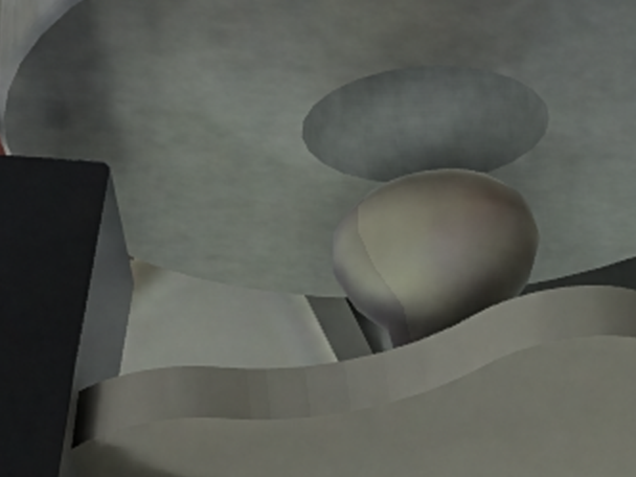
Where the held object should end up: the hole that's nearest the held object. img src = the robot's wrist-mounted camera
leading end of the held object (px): (427, 195)
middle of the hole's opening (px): (426, 127)
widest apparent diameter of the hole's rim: 249 px
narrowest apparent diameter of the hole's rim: 117 px
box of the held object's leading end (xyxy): [339, 150, 513, 237]
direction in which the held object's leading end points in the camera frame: [-0.18, -0.80, 0.57]
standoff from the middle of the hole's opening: 3.6 mm
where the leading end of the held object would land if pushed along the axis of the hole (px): (423, 143)

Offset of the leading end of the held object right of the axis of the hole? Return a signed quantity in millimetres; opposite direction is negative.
-0.2

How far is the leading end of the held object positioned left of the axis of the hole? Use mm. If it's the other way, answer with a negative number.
0.2

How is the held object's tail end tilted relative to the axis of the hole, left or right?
right

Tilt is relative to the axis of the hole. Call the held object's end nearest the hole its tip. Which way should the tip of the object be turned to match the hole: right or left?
Right

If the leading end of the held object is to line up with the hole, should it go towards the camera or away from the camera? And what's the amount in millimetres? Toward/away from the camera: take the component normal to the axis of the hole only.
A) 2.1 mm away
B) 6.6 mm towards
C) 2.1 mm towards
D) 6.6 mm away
C

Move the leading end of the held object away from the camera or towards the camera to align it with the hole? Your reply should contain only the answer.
towards

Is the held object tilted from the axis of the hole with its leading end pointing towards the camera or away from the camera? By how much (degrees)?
away, 1 degree
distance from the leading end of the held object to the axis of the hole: 2.1 mm
